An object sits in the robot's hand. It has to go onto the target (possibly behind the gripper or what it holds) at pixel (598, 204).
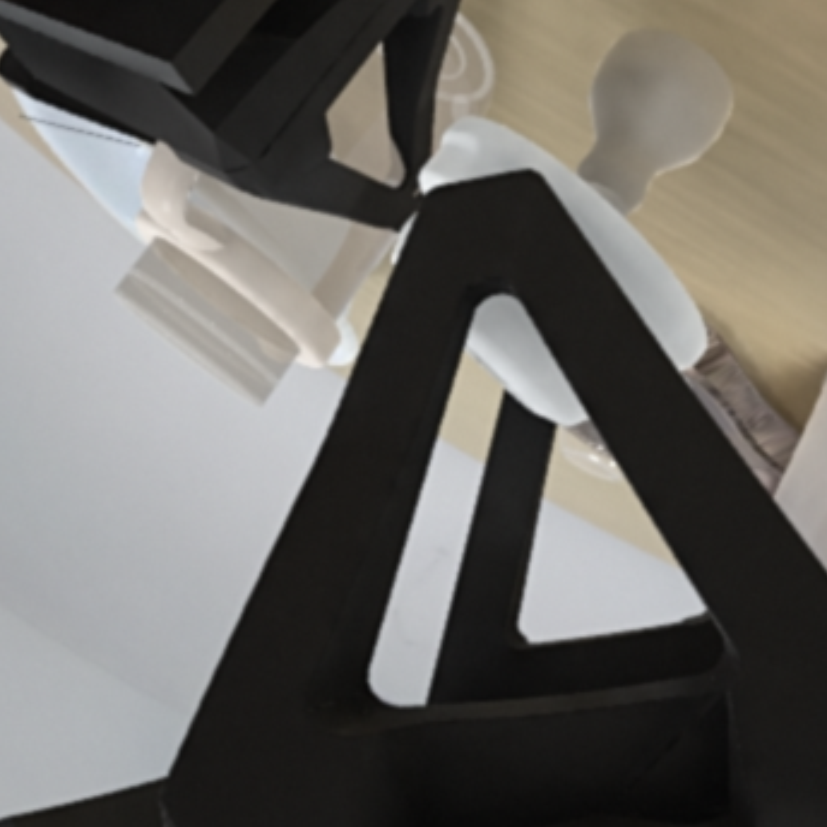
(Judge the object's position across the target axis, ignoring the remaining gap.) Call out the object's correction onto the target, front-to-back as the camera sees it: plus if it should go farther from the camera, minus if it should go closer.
+2.1 mm
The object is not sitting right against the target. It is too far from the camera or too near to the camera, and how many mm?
Too near to the camera, by 2.1 mm.
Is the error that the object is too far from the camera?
No
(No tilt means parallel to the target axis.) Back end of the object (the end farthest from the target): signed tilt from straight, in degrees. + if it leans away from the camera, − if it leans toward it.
12°
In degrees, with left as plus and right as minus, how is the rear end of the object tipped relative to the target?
+13°
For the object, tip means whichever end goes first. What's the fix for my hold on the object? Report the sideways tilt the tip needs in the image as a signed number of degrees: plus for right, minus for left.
-13°
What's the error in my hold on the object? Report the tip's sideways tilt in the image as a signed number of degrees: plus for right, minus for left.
13°
